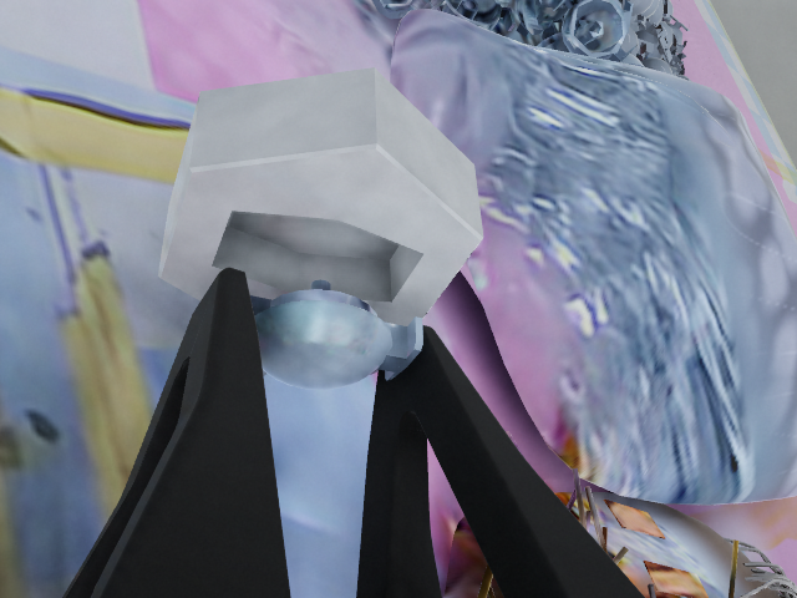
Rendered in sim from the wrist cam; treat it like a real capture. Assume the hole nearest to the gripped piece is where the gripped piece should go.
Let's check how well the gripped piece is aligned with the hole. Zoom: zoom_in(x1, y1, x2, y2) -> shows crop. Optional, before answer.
zoom_in(140, 70, 510, 440)
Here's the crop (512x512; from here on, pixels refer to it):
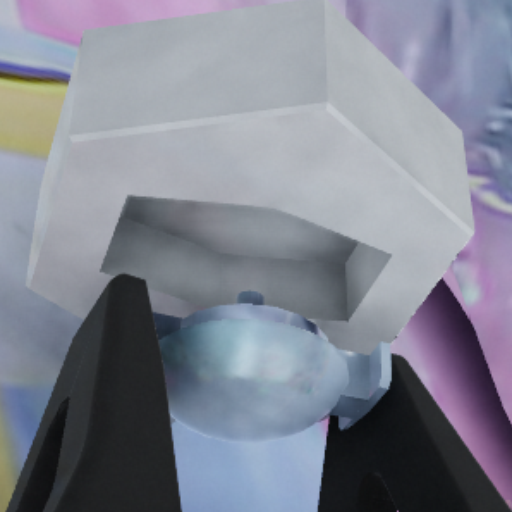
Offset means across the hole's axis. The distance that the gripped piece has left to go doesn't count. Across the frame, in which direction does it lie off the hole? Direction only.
right
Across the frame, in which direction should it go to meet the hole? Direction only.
left
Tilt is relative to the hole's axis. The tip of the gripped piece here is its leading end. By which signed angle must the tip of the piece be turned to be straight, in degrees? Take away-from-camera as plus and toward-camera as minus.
+3°
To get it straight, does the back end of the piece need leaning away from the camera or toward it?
Toward the camera
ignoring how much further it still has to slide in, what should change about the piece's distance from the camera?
make it closer
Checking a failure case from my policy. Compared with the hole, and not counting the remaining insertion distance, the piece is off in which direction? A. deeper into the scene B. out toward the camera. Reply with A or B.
A
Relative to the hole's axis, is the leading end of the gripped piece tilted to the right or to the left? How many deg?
1 degree right
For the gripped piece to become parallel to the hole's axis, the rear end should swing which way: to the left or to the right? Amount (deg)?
1 degree right
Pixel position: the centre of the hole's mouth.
(246, 263)
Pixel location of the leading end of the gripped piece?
(250, 298)
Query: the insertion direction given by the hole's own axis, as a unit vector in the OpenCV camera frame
[-0.04, -0.81, 0.58]
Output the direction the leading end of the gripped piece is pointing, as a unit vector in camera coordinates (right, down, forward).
[-0.01, -0.84, 0.54]
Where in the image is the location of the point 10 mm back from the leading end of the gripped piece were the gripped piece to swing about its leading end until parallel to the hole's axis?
(249, 365)
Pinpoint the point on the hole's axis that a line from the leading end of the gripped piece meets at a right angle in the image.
(245, 290)
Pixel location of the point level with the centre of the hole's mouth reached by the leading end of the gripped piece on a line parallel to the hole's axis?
(250, 270)
